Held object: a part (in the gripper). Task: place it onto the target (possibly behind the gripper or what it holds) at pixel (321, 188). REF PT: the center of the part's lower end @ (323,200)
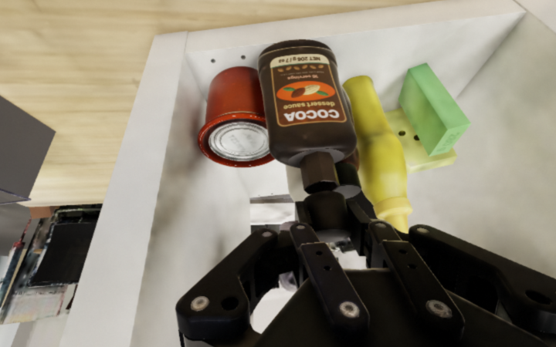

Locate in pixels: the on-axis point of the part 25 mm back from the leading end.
(328,234)
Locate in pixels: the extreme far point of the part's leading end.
(325,209)
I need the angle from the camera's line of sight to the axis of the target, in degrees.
67°
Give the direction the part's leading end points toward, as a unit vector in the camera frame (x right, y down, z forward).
[-0.01, -0.82, 0.58]
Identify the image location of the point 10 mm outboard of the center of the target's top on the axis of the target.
(324,201)
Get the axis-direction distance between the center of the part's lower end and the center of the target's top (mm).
6 mm
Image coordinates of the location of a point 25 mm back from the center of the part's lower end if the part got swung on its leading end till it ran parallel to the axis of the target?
(330,235)
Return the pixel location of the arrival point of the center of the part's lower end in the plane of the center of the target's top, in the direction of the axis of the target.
(322,193)
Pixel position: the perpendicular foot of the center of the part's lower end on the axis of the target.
(323,196)
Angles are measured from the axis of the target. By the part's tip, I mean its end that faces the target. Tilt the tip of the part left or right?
Left
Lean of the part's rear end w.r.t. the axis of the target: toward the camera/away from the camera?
Toward
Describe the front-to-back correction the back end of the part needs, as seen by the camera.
Leaning away from the camera
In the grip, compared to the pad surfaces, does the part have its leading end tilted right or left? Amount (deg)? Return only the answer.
0°
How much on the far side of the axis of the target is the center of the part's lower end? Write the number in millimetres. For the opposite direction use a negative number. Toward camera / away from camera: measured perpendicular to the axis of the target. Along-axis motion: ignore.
10
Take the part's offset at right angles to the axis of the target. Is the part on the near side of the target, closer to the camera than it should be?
No
